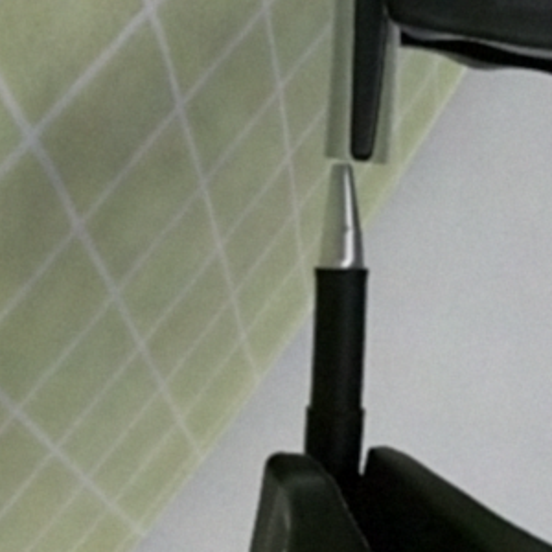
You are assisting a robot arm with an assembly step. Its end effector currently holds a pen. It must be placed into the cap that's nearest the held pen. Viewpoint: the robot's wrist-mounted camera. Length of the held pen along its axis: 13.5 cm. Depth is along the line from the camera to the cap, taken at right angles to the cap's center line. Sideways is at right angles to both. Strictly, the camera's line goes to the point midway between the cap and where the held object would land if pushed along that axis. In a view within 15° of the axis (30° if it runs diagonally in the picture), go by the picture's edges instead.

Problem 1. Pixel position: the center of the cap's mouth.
(355, 161)
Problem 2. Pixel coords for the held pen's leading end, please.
(341, 163)
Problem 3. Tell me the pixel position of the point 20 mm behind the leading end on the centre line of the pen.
(340, 298)
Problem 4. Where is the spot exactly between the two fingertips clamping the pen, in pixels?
(328, 497)
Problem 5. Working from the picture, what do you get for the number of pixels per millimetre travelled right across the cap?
7.0
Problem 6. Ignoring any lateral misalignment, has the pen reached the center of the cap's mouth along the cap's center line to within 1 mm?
yes
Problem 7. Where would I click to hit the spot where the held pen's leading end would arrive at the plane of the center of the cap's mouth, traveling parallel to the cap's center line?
(342, 158)
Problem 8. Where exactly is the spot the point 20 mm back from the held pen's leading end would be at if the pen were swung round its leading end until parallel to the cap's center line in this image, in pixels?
(327, 295)
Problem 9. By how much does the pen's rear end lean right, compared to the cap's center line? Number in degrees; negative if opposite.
+6
